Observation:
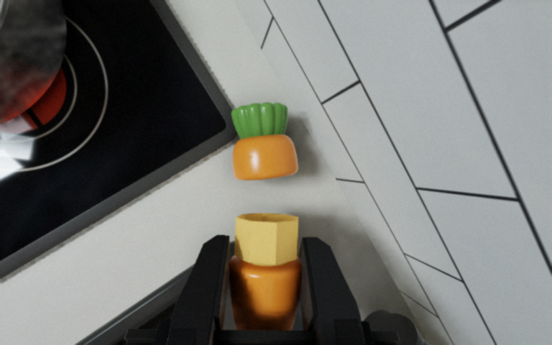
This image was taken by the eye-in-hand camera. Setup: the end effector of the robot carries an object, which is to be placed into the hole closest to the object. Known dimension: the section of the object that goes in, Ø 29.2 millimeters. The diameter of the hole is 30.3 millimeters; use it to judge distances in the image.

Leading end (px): (268, 217)
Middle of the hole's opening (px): (266, 176)
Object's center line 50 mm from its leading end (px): (264, 321)
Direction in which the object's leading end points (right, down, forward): [0.04, -1.00, 0.03]
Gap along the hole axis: 18 mm
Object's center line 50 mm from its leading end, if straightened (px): (279, 314)
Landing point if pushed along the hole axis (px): (264, 180)
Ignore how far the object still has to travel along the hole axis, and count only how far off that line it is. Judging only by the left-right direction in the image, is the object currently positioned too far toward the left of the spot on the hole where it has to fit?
Yes
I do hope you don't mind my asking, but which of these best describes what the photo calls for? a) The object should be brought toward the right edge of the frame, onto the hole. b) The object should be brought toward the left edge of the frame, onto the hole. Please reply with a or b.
a
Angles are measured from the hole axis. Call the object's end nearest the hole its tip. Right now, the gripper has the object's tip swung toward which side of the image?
Right
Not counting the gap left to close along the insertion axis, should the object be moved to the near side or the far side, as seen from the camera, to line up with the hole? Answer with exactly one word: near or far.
far
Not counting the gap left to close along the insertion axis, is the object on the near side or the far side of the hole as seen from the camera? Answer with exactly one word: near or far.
near
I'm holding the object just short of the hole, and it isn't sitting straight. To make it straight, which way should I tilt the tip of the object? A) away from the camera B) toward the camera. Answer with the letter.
B
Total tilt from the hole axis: 10°
